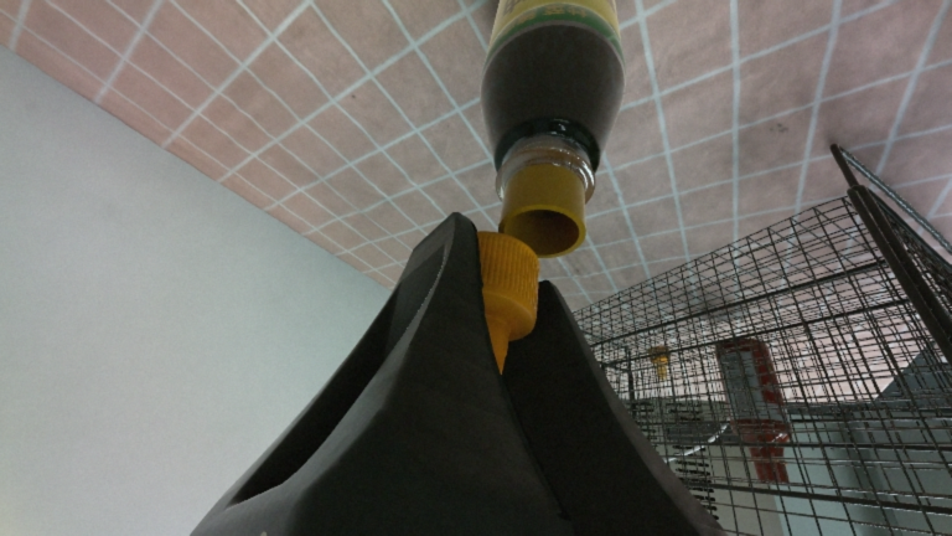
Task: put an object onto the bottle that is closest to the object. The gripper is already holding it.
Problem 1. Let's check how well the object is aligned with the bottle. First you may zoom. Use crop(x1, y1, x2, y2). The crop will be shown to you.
crop(360, 120, 660, 420)
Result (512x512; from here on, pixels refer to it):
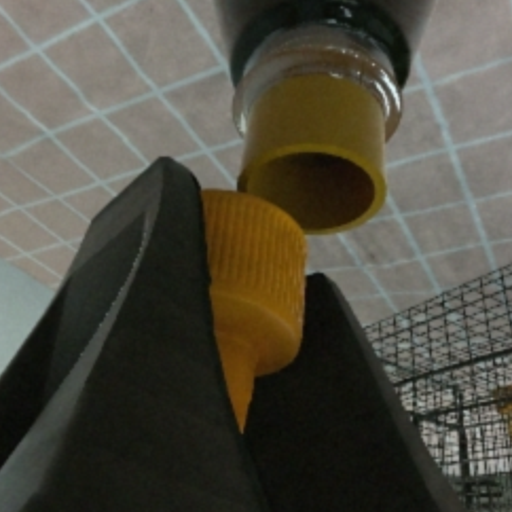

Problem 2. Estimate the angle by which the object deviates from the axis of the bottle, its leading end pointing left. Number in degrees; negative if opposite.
1.1

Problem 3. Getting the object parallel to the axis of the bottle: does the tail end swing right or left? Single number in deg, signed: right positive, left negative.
-1.1

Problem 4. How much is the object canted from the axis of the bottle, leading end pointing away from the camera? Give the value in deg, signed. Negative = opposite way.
5.7

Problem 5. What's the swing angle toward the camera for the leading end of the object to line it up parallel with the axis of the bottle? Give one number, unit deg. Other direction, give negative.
5.7

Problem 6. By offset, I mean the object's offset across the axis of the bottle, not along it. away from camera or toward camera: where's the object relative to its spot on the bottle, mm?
away from camera, 9.5 mm

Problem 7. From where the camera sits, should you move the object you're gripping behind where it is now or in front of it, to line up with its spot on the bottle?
In front
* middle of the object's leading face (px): (221, 246)
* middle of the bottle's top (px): (309, 194)
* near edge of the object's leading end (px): (221, 187)
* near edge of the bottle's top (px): (320, 143)
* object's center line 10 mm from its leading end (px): (215, 292)
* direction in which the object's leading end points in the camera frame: [0.13, -0.79, 0.60]
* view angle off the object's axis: 52.4°
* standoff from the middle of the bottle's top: 6.5 mm
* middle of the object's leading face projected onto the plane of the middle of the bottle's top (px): (225, 217)
